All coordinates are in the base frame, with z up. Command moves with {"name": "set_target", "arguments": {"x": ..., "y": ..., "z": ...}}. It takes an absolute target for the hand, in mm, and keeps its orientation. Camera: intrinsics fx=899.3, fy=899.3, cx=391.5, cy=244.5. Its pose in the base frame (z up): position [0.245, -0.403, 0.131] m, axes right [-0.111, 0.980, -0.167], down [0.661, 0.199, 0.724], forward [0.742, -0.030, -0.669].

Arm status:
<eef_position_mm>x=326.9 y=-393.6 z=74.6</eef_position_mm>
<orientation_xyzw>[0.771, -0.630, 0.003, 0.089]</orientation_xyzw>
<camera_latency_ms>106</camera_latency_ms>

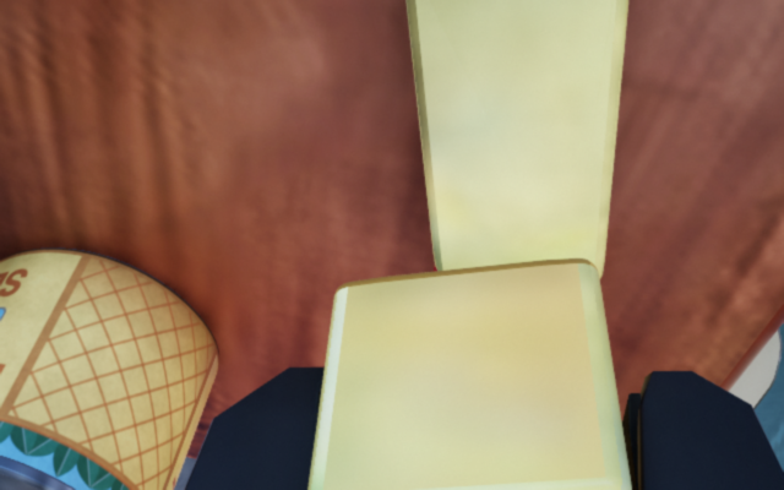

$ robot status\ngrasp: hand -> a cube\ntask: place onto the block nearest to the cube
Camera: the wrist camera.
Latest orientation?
[0.771, -0.630, 0.003, 0.089]
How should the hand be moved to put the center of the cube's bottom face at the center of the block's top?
{"name": "set_target", "arguments": {"x": 326.3, "y": -392.1, "z": 38.1}}
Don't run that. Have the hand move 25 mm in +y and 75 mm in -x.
{"name": "set_target", "arguments": {"x": 251.9, "y": -368.6, "z": 74.6}}
